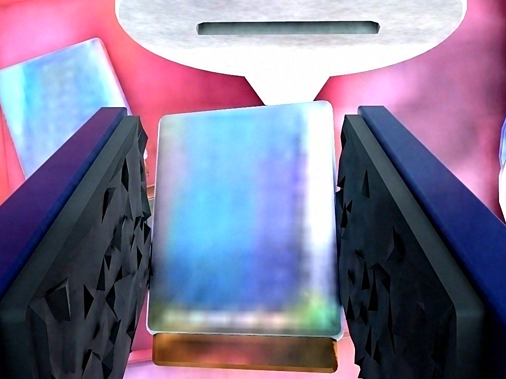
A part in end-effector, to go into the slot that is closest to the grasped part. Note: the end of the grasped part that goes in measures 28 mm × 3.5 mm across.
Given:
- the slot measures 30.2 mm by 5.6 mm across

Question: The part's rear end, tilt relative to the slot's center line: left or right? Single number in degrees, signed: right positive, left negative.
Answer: 2

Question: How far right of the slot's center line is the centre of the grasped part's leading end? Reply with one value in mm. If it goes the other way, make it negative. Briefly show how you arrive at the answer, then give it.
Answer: Leading end at x=245, y=105, slot at x=286, y=28
Gap along the axis ≈ 13.8 mm
Pushed straight in, it lands at x=247, y=22
Its miss has a component of 39.3 px left
Scale that way ≈ 6.15 px/mm
Offset = 39.3 / 6.15 = 6.4 mm
So: -6.4

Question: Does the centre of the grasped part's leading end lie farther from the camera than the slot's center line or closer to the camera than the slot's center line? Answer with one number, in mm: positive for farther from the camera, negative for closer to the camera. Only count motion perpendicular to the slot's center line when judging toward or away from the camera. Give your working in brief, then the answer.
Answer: Leading end at x=245, y=105, slot at x=286, y=28
Gap along the axis ≈ 13.8 mm
Pushed straight in, it lands at x=247, y=22
Its miss has a component of 5.8 px closer to the camera
Scale that way ≈ 2.37 px/mm
Offset = 5.8 / 2.37 = 2.4 mm
So: -2.4

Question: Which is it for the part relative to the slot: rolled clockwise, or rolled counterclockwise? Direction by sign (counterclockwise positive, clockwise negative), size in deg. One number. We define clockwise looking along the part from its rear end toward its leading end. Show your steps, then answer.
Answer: Across its leading end, its midline runs from x=162, y=109 to x=332, y=100
Matched to the slot, that would run from x=161, y=107 to x=331, y=102
So it's rolled about 3° counterclockwise
So: 3

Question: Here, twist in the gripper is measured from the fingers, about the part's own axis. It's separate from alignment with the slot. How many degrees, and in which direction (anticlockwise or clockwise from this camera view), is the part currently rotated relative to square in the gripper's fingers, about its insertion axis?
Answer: 7°, anticlockwise

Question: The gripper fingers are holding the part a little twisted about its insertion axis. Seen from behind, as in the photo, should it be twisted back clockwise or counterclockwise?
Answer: Clockwise

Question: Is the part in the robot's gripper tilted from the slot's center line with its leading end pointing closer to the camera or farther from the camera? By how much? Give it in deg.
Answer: 11 degrees farther

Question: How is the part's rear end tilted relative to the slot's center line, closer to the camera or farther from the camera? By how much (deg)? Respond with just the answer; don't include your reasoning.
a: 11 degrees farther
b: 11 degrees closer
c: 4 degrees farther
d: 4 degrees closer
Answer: b

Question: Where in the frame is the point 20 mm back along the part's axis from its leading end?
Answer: x=245, y=227

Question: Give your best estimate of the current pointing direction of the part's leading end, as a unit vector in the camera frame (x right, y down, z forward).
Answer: [0.01, -0.95, 0.31]

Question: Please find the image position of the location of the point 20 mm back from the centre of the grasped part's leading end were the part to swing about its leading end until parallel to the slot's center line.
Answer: x=242, y=231

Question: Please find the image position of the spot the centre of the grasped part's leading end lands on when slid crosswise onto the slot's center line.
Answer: x=285, y=109
